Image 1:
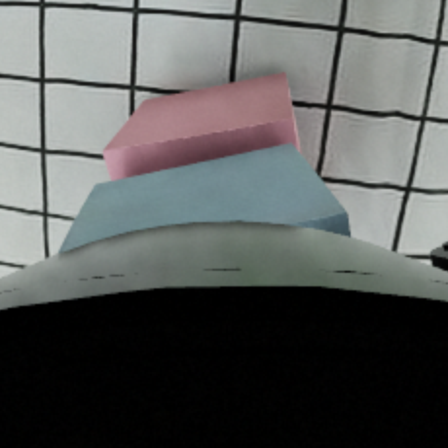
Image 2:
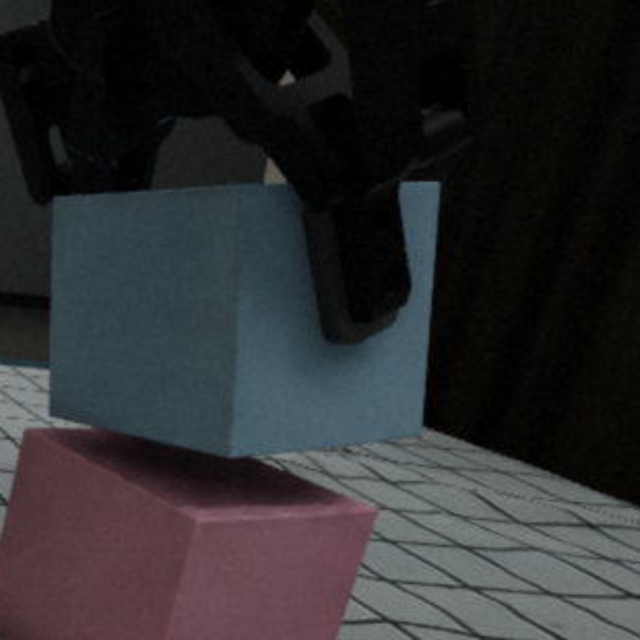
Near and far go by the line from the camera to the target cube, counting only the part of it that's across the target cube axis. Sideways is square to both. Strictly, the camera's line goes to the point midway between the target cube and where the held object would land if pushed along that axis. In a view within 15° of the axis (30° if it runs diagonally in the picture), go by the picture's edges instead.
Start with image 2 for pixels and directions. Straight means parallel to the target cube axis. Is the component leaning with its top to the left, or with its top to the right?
Top to the left
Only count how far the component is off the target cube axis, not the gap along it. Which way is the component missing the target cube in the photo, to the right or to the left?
It's missing it to the right.
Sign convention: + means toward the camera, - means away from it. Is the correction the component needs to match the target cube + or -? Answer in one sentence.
The correction is +.
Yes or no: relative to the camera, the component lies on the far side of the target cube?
Yes
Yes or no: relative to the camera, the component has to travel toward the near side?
Yes
